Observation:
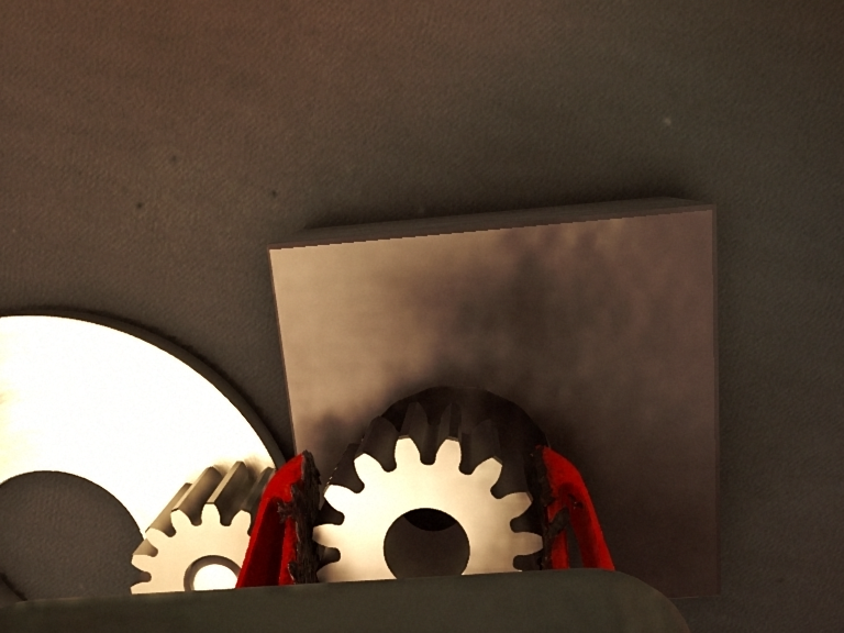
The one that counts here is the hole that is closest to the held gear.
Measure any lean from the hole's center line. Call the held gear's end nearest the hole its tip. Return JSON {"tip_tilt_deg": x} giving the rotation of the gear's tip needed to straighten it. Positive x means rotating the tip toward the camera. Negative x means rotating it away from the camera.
{"tip_tilt_deg": 4}
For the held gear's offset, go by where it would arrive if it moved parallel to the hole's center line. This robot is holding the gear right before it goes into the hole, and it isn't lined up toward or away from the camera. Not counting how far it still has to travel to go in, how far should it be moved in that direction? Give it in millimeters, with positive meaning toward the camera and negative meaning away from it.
-0.7 mm
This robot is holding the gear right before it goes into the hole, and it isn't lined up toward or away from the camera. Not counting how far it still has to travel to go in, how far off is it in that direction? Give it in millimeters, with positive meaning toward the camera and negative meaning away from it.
+0.7 mm
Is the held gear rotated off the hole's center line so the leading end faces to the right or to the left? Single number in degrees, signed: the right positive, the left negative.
1
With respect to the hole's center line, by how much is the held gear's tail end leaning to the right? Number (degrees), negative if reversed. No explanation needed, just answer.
-1
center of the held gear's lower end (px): (432, 496)
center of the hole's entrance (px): (454, 484)
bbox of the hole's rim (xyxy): [352, 386, 557, 576]
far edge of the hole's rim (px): (453, 577)
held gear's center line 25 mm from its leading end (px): (426, 548)
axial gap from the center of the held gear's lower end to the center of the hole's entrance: 8.1 mm
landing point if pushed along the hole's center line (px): (433, 480)
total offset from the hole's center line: 4.8 mm
